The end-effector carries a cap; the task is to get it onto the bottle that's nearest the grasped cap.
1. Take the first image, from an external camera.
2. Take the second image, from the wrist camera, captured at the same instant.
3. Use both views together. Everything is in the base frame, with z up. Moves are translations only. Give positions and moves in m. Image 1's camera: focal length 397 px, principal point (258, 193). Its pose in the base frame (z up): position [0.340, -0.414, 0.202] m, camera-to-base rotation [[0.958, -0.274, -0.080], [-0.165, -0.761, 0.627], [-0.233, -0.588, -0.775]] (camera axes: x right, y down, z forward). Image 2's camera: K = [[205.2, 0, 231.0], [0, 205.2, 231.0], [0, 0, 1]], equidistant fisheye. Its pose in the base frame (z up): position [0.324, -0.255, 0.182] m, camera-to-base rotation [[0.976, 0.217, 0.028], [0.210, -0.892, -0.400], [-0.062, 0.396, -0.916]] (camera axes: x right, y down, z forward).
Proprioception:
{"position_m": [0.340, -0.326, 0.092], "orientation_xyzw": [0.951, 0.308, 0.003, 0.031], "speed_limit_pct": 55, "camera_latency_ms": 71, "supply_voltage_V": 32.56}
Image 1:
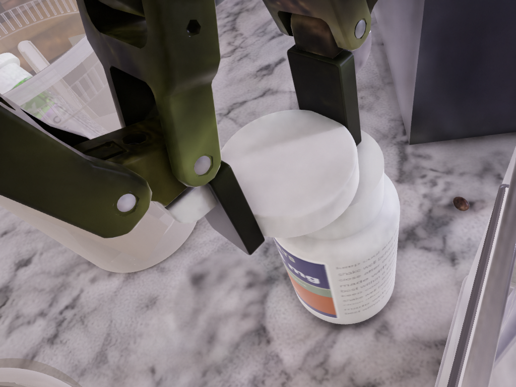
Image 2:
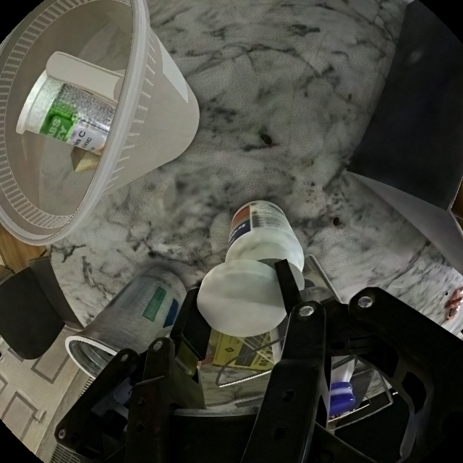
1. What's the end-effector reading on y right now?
-0.326
